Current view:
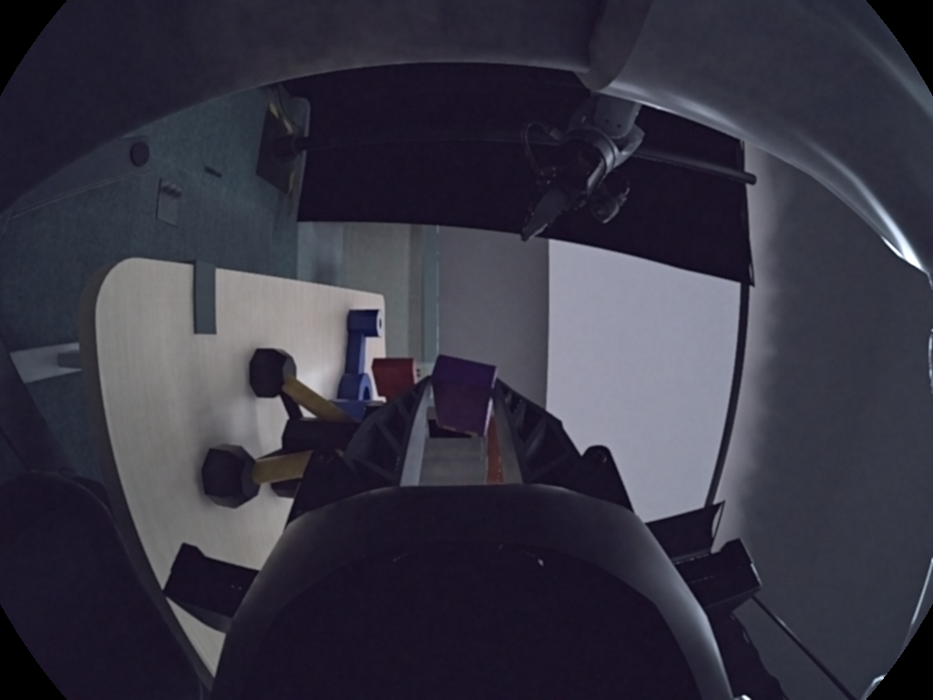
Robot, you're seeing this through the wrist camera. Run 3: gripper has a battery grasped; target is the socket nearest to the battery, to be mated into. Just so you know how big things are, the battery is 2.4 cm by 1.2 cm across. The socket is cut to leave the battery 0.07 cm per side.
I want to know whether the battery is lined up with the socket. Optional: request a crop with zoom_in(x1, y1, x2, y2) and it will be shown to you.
zoom_in(380, 230, 630, 480)
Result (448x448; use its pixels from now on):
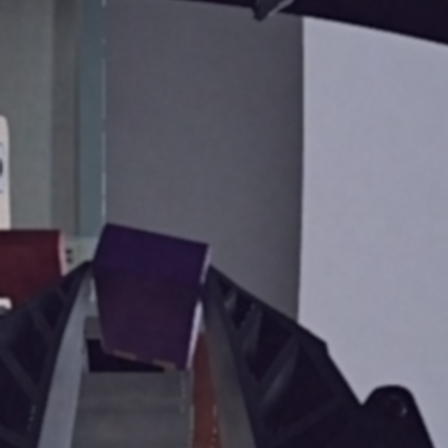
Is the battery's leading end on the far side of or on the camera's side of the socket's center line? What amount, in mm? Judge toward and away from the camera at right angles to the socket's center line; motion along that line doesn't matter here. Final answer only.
camera's side, 11.7 mm
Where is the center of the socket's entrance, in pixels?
(124, 355)
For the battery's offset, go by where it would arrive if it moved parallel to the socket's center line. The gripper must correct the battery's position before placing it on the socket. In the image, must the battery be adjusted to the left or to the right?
To the left
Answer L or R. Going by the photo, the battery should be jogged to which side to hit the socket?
L
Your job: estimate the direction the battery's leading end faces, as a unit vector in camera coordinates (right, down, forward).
[-0.01, 0.57, 0.82]
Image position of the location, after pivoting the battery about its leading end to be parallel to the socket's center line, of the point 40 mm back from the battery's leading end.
(151, 243)
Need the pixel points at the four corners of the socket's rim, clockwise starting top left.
(84, 338), (164, 338), (165, 372), (82, 372)
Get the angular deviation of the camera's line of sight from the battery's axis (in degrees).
23°
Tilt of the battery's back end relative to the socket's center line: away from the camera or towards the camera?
towards
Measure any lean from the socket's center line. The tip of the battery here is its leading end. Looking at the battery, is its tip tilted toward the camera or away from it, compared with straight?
away
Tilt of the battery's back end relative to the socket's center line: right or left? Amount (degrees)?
left, 1°
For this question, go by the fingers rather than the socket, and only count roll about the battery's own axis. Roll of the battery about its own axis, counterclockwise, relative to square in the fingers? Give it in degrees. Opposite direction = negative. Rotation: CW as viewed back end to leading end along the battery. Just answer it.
-14
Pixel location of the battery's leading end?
(149, 344)
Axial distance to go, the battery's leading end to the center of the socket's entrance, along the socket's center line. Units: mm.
22.1 mm
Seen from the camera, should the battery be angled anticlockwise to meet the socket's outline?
Yes
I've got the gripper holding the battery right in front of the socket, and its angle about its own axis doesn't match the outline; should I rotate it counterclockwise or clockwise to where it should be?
Rotate it 15° counterclockwise.
